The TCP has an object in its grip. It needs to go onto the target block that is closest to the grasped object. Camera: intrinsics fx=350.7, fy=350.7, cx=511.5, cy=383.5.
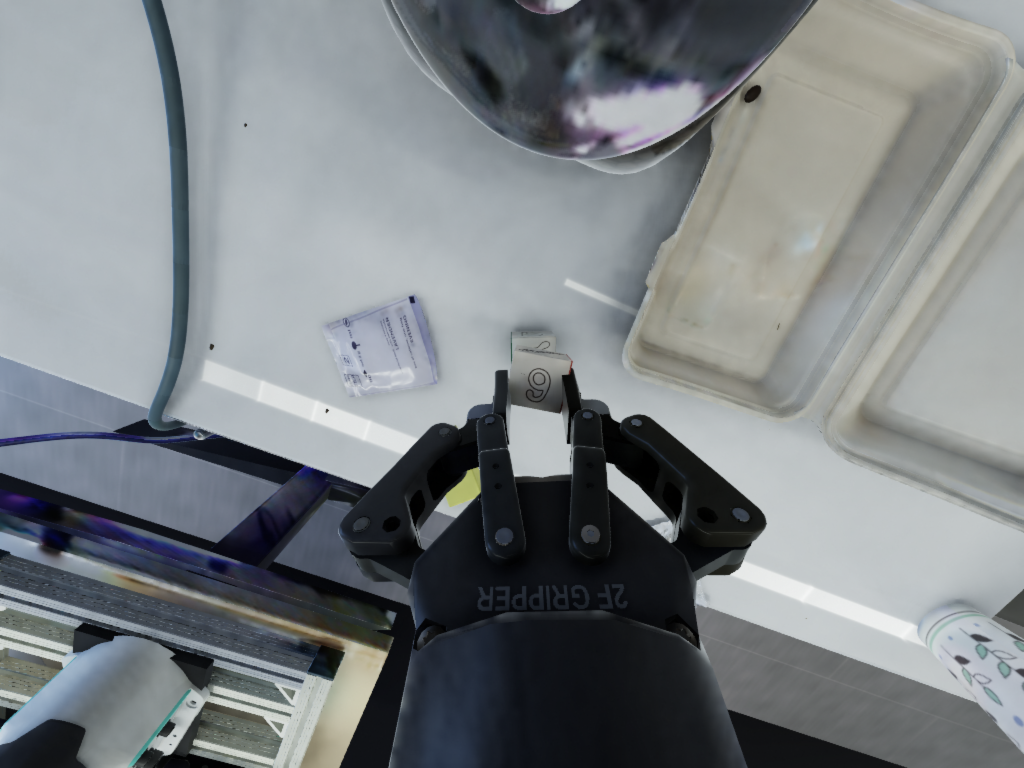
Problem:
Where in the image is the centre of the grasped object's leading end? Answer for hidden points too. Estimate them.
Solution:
[536, 372]
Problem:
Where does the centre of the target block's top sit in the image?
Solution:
[533, 358]
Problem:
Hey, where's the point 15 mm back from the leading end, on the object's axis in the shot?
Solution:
[537, 377]
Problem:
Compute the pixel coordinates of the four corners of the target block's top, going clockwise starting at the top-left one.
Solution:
[510, 337], [556, 336], [555, 378], [511, 379]
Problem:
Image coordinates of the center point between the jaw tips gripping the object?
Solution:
[534, 381]
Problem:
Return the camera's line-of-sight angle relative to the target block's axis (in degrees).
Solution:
13
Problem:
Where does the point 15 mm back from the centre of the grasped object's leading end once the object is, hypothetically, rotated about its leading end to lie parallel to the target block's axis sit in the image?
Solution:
[537, 379]
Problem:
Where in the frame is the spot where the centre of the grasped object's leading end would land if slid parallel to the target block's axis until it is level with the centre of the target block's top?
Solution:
[533, 359]
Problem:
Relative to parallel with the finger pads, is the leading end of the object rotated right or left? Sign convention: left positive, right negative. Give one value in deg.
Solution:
0
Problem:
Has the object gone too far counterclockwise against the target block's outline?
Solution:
No
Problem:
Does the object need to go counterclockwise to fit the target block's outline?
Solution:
Yes
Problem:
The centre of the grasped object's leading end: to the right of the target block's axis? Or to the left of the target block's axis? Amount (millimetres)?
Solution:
0 mm
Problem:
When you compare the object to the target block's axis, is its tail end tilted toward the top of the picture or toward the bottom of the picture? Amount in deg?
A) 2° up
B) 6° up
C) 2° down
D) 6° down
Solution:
B
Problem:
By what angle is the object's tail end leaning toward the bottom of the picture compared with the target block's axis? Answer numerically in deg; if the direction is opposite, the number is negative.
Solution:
-6
